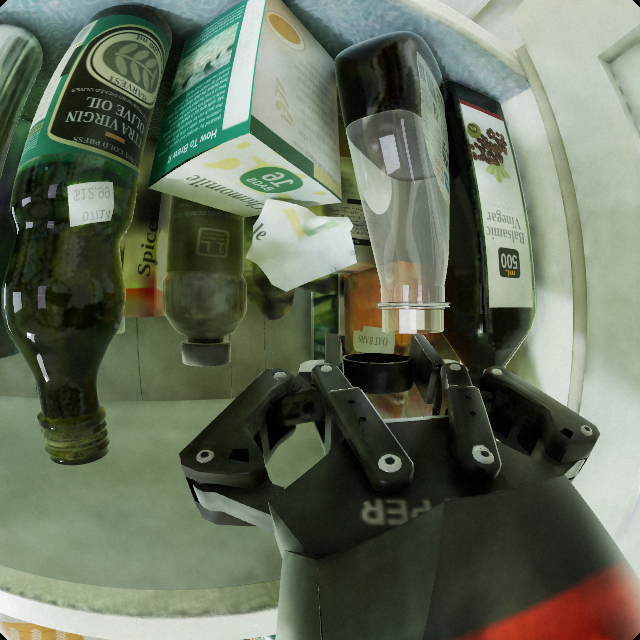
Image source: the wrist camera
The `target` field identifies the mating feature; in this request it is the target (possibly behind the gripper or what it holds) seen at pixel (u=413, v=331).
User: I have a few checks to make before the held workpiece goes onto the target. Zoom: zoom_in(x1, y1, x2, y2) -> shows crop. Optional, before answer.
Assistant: zoom_in(270, 260, 480, 470)
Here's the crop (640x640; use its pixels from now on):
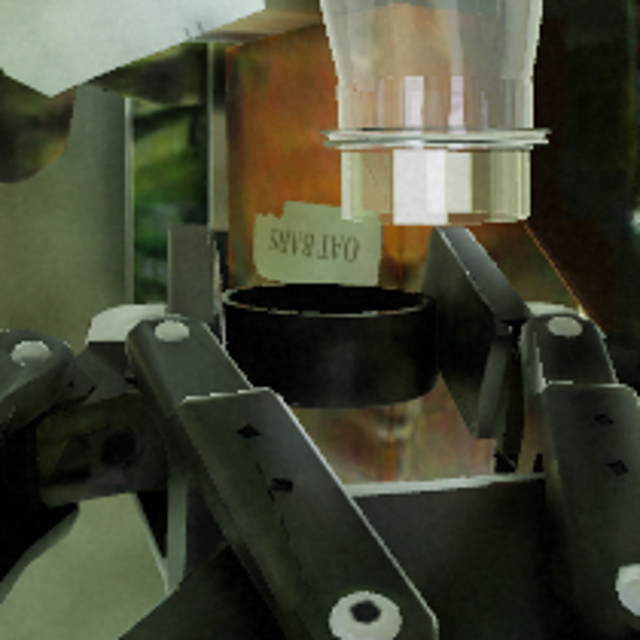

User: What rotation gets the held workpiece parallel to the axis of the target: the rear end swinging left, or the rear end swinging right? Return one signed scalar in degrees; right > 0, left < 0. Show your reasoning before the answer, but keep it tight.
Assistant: Leading end at x=326, y=295
10 mm back along its center line: x=325, y=352
If it were straight, that would be at x=326, y=352
The difference has a component of 0.2 px left
At about 5.71 px/mm, that's 0.2 / 5.71 = 0.0 mm
Its rear end leans asin(0.0 / 10) = 0° that way
Answer: 0

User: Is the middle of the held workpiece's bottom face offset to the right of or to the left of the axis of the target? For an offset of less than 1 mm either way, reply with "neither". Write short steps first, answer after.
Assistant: Leading end at x=326, y=295, target at x=436, y=218
Gap along the axis ≈ 13.2 mm
Pushed straight on, it lands at x=327, y=219
Its miss has a component of 108.6 px left
Scale that way ≈ 5.72 px/mm
Offset = 108.6 / 5.72 = 19.0 mm
Answer: Left

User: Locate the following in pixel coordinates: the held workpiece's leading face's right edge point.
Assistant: x=437, y=297

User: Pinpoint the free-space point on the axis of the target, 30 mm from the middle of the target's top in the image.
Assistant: x=431, y=385

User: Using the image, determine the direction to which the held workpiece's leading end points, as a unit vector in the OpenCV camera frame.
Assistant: [-0.01, -1.00, -0.03]

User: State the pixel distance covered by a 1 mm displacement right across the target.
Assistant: 5.6
